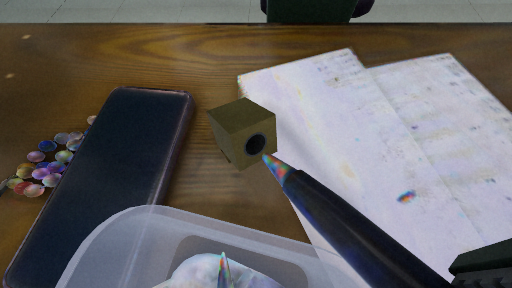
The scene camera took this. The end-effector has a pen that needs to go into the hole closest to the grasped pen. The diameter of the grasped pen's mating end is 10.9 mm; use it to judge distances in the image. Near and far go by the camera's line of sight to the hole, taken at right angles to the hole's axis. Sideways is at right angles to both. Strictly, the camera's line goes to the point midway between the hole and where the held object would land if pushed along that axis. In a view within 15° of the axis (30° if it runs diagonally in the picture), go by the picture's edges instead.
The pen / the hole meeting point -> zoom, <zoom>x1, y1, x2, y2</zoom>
<zoom>210, 100, 330, 220</zoom>
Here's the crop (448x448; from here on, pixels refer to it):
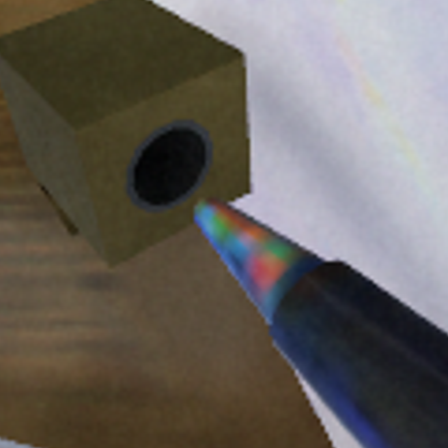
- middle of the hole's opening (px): (170, 167)
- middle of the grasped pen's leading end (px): (199, 202)
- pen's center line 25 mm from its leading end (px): (364, 352)
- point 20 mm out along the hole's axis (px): (269, 254)
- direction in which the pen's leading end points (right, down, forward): [-0.54, -0.48, 0.69]
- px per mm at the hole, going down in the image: 7.6
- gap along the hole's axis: 11 mm
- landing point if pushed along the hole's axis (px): (149, 157)
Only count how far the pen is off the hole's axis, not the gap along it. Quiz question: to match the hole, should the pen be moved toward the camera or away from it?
Away from it
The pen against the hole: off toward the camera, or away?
toward the camera
